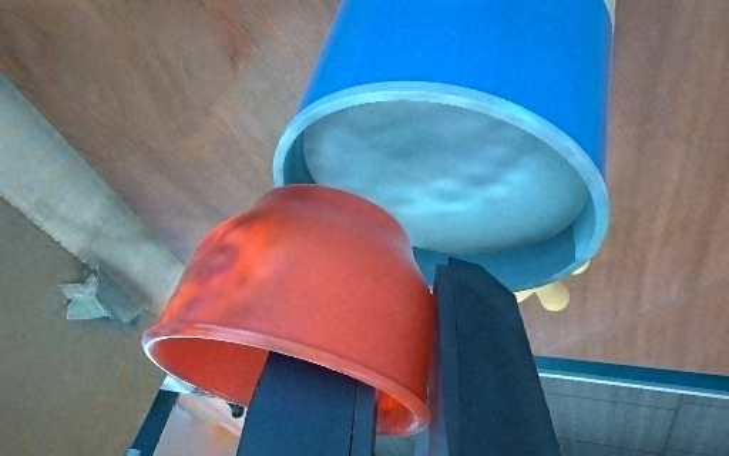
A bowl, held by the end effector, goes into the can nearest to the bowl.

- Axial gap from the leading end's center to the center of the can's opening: 0.9 cm
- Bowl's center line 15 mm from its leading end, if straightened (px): x=311, y=294
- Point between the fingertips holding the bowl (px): x=409, y=287
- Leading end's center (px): x=335, y=223
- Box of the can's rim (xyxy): [282, 102, 595, 290]
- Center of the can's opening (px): x=431, y=213
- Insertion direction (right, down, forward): [0.24, -0.82, 0.52]
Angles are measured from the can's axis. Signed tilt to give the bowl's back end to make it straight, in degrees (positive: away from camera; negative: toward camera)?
-3°
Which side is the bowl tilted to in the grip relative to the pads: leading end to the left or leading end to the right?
Right
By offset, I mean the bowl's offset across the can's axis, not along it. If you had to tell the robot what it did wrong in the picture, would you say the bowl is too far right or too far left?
I'd say it's too far left.
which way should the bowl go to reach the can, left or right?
right
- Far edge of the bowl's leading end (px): x=330, y=255
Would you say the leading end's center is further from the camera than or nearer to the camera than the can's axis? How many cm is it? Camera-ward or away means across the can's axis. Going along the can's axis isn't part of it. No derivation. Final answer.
Nearer, 0.2 cm
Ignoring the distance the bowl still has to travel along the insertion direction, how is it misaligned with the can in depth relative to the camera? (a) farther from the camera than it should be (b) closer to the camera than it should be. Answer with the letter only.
b
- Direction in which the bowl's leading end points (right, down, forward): [0.24, -0.85, 0.47]
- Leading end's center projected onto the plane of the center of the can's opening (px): x=347, y=184
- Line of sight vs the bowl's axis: 62°
